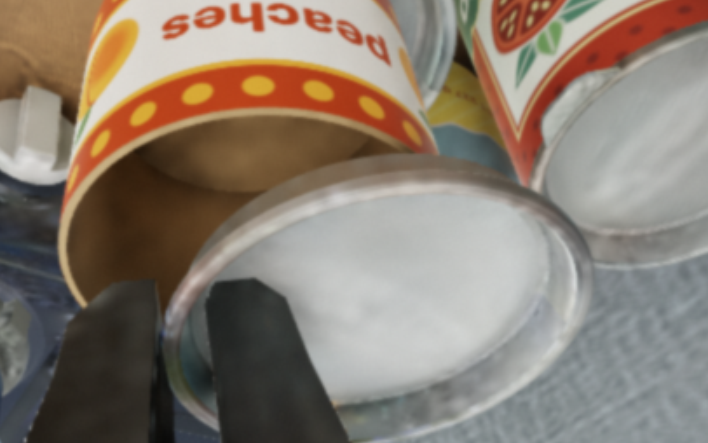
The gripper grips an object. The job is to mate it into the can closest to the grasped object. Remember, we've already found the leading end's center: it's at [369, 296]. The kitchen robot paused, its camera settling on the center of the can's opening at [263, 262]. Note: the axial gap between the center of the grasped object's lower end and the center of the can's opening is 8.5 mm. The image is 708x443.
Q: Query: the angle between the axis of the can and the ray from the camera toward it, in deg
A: 49
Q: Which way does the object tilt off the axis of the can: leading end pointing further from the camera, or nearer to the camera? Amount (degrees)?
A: 1° further
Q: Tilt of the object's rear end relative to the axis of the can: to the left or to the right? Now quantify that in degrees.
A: 4° right
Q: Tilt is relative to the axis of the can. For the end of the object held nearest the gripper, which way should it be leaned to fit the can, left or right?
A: left
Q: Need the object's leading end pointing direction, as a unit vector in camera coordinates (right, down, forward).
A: [-0.16, -0.74, 0.66]
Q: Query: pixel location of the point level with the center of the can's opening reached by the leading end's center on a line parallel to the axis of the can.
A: [362, 256]
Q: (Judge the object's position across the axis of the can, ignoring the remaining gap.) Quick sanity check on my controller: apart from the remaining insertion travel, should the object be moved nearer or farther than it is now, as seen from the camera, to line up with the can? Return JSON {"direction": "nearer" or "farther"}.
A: {"direction": "nearer"}
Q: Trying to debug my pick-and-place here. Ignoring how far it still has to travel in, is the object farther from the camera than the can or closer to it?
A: Farther
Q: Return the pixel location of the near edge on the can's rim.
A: [231, 112]
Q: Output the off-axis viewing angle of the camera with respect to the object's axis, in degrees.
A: 53
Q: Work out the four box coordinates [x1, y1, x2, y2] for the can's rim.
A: [66, 112, 450, 367]
